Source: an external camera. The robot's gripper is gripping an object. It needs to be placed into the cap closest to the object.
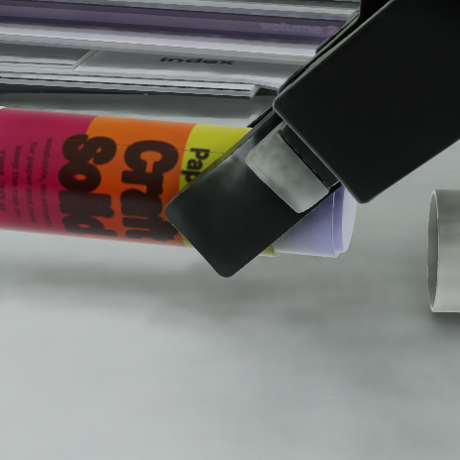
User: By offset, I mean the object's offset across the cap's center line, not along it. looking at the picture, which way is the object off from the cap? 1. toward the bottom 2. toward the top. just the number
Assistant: 2
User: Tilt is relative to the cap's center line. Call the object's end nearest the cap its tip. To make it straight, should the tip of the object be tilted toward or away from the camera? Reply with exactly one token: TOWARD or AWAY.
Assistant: AWAY
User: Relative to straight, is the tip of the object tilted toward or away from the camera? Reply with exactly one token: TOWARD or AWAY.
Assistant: TOWARD
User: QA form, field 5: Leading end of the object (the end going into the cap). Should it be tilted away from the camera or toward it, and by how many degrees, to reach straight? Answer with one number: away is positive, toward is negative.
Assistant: 10°
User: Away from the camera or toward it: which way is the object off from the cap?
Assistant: toward
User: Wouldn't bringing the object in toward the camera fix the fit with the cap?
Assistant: No
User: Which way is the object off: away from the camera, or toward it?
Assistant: toward
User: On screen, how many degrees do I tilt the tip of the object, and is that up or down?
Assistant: 5°, up
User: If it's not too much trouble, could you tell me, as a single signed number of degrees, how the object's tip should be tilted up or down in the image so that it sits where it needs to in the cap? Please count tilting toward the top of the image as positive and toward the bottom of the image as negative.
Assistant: +5°
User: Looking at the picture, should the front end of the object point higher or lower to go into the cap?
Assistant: higher
